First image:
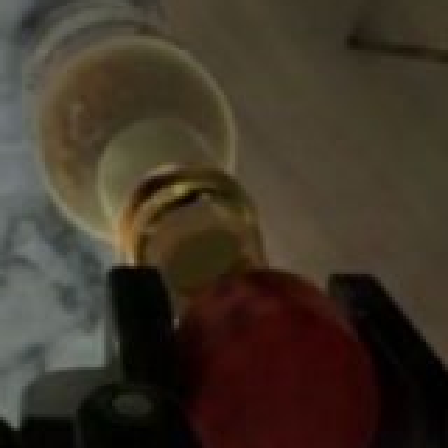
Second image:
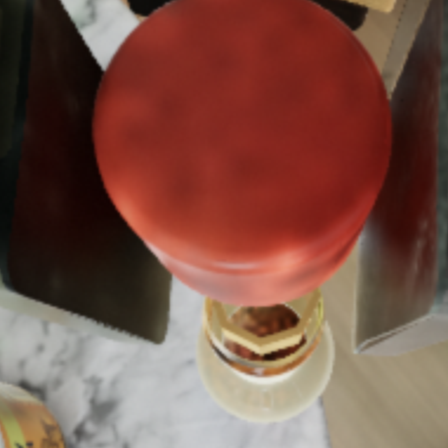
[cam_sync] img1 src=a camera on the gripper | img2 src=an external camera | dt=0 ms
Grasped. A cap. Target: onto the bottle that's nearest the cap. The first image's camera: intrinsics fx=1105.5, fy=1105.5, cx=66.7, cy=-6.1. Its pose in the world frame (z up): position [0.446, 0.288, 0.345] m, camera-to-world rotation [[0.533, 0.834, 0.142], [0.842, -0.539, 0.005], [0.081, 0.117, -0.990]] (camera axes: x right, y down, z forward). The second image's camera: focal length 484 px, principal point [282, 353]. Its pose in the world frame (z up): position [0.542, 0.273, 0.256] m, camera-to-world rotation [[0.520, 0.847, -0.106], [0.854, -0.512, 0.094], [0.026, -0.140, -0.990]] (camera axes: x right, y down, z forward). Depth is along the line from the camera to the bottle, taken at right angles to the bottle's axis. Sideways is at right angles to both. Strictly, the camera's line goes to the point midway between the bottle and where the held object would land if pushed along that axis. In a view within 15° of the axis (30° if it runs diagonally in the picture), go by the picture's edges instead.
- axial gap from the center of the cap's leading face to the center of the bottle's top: 32.9 mm
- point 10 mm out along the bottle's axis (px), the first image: [227, 299]
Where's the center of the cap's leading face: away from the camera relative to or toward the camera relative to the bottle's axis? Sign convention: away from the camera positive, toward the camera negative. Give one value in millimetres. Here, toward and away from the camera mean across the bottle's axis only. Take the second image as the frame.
1.6
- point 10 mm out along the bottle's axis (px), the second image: [264, 273]
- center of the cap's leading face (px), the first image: [259, 356]
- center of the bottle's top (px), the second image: [264, 290]
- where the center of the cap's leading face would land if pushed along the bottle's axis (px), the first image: [208, 266]
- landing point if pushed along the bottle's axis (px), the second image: [259, 282]
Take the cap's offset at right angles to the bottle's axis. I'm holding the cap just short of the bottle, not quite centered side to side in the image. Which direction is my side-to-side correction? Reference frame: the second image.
Rightward.
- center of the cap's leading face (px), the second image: [253, 193]
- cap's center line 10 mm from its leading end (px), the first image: [278, 393]
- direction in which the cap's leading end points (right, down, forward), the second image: [-0.02, 0.12, 0.99]
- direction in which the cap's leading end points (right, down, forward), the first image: [-0.07, -0.14, 0.99]
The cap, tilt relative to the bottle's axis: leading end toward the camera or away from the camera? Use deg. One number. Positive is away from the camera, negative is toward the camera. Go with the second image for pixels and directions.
1
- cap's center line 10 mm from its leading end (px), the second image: [248, 142]
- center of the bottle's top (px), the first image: [213, 275]
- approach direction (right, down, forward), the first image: [-0.08, -0.12, 0.99]
